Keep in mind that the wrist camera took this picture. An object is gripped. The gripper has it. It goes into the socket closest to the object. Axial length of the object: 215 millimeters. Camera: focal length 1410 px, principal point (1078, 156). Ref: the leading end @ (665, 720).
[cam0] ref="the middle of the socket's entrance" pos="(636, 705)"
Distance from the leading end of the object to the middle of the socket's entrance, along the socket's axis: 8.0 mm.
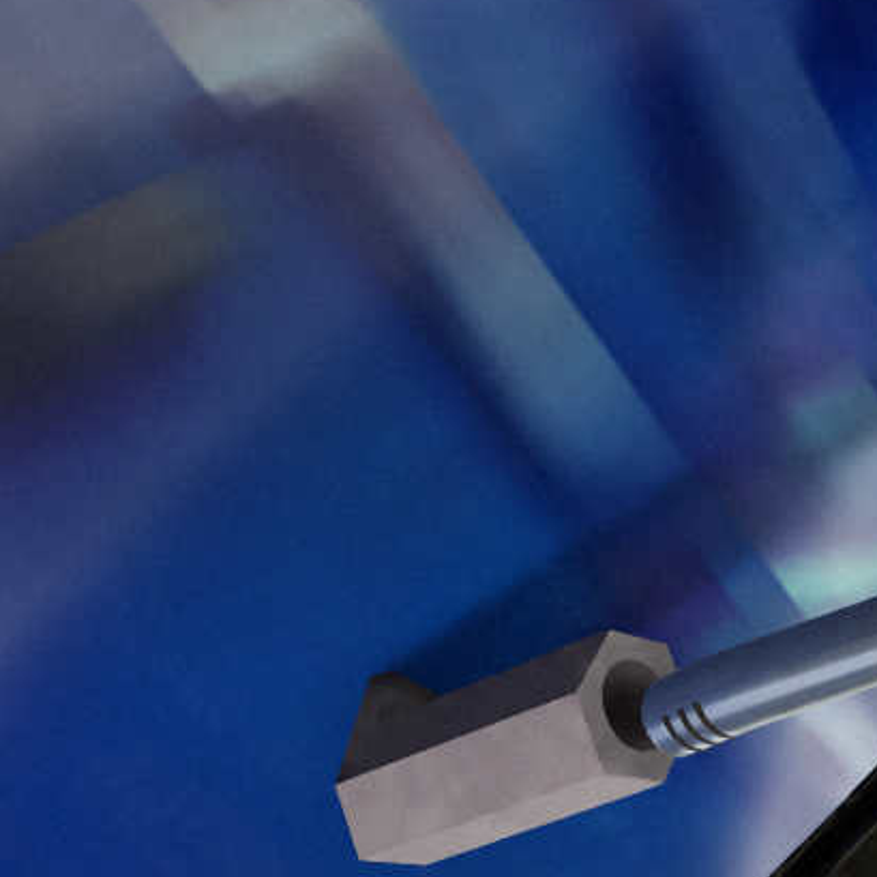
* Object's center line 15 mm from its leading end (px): (758, 686)
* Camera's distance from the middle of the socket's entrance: 20.4 cm
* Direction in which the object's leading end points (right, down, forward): [-0.85, 0.41, 0.35]
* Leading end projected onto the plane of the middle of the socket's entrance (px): (618, 737)

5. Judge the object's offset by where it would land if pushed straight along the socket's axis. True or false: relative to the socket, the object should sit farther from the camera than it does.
True

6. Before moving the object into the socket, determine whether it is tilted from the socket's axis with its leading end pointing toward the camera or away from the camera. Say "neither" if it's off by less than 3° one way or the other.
neither
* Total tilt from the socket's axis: 0°
